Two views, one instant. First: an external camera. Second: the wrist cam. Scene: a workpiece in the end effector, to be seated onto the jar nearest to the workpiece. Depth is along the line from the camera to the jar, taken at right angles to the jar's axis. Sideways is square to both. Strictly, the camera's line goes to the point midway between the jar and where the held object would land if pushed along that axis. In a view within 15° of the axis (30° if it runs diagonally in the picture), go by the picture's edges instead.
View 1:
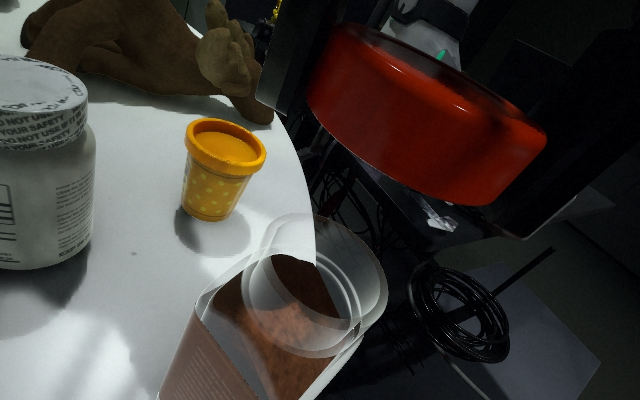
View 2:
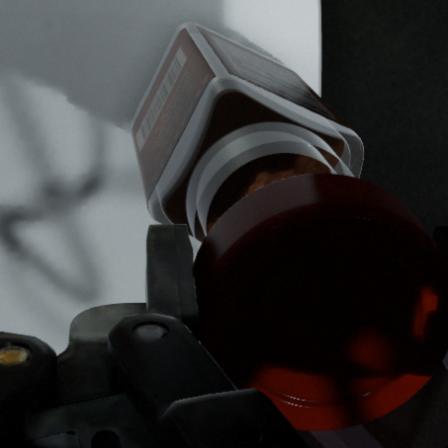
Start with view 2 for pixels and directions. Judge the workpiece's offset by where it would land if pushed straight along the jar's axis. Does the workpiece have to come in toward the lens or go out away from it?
out
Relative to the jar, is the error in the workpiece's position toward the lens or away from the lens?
Toward the lens
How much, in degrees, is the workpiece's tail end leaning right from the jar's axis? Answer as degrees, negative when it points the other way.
-3
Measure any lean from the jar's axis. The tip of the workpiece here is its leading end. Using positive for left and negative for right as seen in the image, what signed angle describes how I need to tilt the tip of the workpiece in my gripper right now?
3°
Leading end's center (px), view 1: (402,135)
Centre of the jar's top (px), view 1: (327,261)
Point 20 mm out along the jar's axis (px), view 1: (366,209)
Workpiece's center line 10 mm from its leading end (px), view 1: (429,91)
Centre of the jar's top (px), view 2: (280,224)
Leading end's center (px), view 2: (311,286)
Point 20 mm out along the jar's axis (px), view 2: (301,262)
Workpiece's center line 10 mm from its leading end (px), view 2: (323,314)
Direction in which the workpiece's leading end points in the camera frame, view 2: [-0.01, -0.37, 0.93]
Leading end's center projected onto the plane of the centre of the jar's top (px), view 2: (269,209)
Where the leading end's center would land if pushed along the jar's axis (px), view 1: (322,249)
